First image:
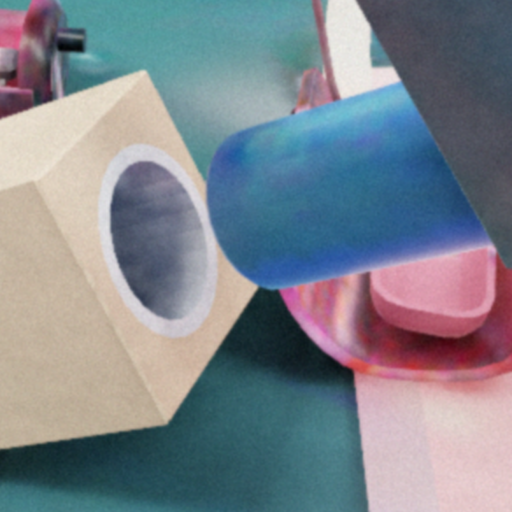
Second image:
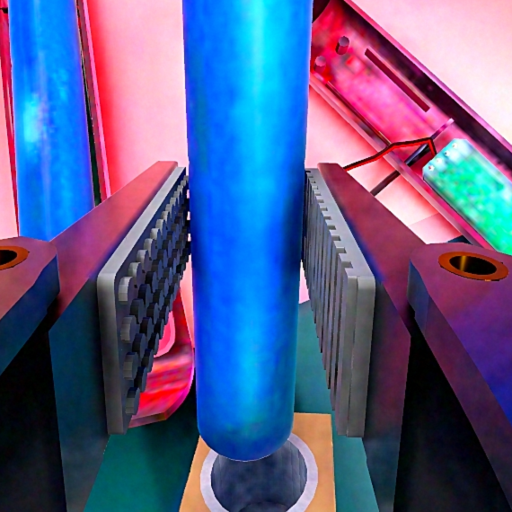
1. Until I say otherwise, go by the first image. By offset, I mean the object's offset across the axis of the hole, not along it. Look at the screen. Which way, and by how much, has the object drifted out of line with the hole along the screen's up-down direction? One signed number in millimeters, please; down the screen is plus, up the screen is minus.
-0.7 mm
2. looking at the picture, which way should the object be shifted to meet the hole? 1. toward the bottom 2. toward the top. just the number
1
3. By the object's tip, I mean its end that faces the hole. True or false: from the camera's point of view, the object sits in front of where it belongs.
False
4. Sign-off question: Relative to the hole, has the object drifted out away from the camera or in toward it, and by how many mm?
Out away from the camera, 2.4 mm
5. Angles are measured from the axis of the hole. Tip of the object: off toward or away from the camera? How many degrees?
Away, 5°
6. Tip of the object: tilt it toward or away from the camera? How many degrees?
Toward, 5°
